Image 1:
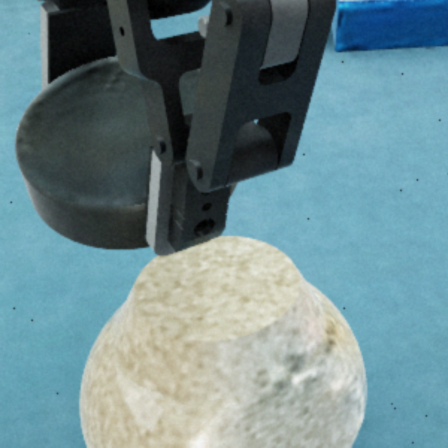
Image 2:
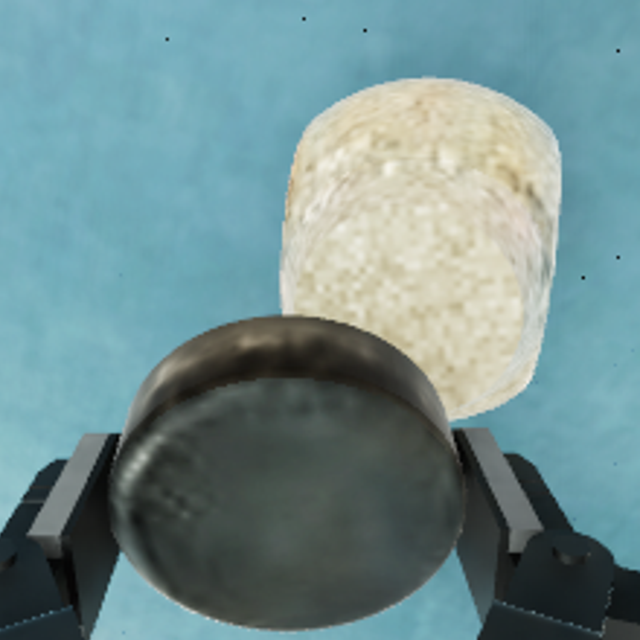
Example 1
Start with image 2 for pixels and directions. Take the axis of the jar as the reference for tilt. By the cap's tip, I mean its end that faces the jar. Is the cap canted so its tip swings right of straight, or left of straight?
Left

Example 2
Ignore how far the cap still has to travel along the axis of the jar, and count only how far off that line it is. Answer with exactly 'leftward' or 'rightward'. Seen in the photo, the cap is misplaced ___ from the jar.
leftward

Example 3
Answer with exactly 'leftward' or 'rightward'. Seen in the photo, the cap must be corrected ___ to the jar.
rightward

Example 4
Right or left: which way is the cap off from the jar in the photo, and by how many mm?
Left, 15 mm

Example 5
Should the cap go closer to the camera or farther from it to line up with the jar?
Closer

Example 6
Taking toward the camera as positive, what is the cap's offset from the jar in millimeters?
-19 mm

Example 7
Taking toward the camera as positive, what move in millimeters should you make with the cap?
19 mm

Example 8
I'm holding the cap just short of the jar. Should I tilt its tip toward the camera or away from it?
Away from the camera.
